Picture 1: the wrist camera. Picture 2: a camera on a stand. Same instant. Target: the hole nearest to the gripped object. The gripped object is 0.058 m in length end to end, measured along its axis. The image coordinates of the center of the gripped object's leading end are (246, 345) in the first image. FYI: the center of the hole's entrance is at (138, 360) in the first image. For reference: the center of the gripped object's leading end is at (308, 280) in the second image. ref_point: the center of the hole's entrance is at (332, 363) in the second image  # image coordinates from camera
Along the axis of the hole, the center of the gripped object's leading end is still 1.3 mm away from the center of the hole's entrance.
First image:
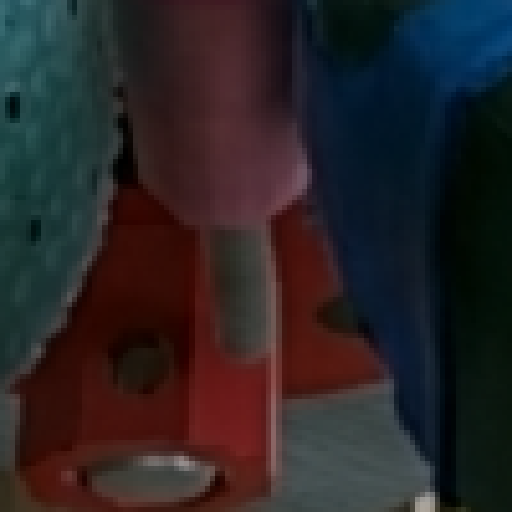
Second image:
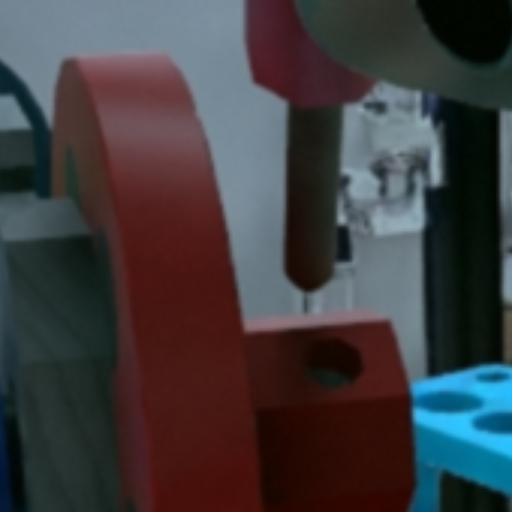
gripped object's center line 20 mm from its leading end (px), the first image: (235, 228)
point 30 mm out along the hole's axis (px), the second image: (372, 150)
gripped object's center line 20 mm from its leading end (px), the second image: (314, 141)
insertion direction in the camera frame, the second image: [-0.14, 0.57, 0.81]
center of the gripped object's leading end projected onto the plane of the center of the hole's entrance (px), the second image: (307, 289)
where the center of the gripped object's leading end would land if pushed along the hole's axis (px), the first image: (247, 351)
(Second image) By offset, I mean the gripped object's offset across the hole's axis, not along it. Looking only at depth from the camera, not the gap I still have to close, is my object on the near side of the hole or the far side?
It's on the far side.
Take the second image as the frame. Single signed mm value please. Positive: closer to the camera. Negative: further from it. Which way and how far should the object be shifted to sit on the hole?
9
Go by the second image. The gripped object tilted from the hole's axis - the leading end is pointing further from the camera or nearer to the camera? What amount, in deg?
1 degree further
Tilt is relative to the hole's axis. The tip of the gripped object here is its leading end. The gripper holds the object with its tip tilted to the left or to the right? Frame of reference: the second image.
The tip is tilted to the right.
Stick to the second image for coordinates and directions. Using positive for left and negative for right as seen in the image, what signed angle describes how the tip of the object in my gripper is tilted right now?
-4°
